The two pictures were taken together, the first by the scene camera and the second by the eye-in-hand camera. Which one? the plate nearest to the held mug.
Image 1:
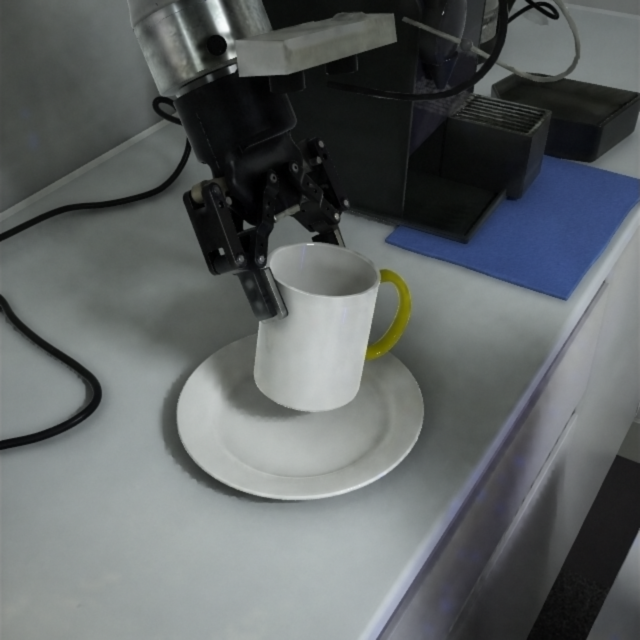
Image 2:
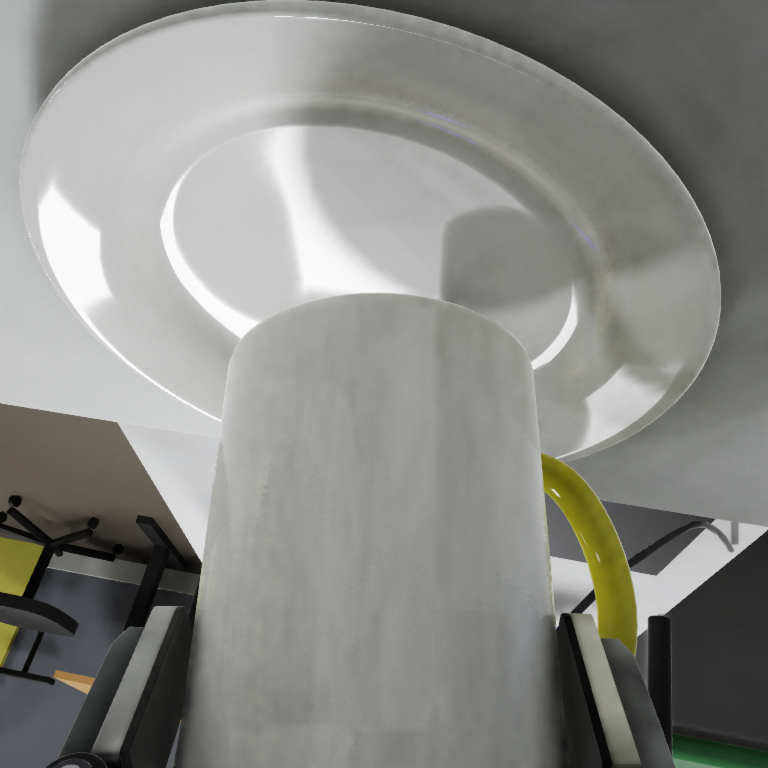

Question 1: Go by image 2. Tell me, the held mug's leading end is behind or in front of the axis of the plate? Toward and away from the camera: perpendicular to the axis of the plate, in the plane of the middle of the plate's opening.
in front
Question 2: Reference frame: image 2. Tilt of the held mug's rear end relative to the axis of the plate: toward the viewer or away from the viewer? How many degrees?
away, 2°
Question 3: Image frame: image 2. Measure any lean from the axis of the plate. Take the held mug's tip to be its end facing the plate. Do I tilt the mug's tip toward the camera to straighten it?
No.
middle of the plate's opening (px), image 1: [300, 402]
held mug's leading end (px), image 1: [306, 381]
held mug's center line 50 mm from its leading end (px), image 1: [314, 325]
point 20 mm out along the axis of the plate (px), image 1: [299, 383]
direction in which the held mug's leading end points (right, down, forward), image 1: [-0.13, 0.85, 0.51]
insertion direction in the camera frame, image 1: [0.01, 0.79, 0.61]
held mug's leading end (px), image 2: [380, 373]
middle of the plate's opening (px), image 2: [357, 326]
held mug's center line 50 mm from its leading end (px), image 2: [377, 555]
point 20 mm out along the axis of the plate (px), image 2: [342, 385]
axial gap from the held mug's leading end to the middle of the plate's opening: 14.7 mm
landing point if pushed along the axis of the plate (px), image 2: [390, 330]
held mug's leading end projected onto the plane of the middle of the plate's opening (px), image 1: [306, 395]
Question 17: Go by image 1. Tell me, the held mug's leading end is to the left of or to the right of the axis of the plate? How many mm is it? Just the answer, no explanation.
right, 5.2 mm
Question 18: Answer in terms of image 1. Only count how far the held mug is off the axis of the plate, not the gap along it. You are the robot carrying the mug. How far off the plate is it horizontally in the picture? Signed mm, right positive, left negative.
+5.2 mm
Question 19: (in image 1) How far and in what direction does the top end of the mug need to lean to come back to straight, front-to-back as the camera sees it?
6° toward the camera
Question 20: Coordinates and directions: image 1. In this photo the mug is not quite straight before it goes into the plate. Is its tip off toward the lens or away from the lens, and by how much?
Toward the lens, 6°
